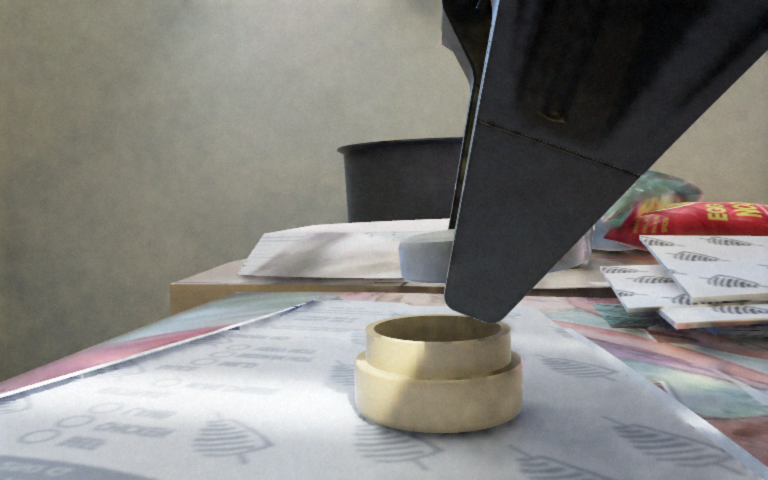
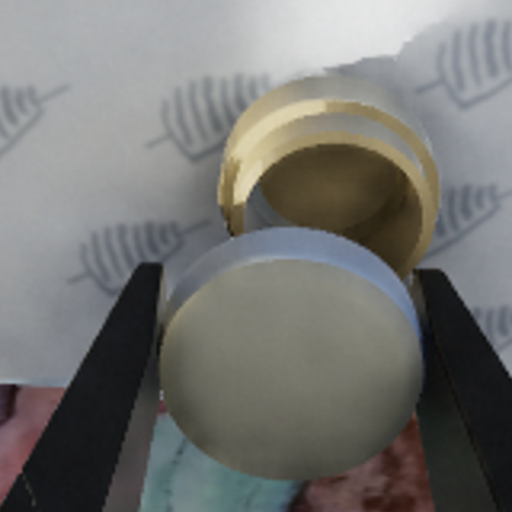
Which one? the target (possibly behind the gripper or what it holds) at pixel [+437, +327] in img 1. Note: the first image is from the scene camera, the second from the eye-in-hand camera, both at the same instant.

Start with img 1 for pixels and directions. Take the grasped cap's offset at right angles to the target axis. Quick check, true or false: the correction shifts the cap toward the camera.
False
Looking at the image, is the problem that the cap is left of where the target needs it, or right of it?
It's right of it.
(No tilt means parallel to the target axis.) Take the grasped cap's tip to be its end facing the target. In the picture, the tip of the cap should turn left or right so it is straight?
left
